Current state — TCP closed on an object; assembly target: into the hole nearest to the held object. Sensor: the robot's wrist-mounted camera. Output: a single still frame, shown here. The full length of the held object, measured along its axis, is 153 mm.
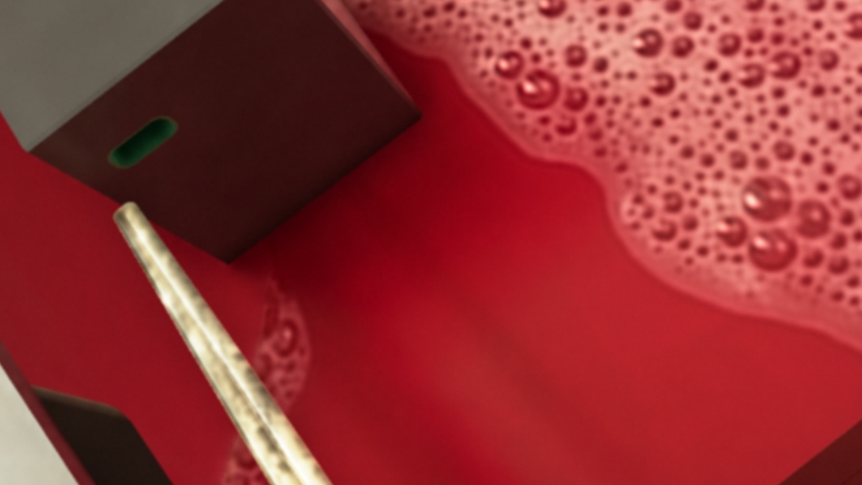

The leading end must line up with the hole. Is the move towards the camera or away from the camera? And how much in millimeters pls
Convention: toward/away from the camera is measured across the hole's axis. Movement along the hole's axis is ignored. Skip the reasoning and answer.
3.0 mm towards

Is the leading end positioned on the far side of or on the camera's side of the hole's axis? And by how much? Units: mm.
3.0 mm to the far side

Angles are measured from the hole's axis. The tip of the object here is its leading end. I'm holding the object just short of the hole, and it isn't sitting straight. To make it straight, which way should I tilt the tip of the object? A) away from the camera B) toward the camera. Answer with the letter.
B

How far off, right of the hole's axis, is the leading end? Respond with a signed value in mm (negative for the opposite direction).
-6.2

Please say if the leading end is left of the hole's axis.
Yes

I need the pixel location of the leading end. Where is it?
(122, 208)

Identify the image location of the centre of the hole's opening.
(143, 142)

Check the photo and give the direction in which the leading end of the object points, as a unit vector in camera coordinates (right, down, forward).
[-0.54, -0.72, 0.43]

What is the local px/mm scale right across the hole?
8.5

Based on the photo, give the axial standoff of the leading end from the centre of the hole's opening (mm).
4.5

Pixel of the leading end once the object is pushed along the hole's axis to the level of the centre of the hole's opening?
(105, 179)

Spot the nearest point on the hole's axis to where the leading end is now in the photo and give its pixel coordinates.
(161, 171)
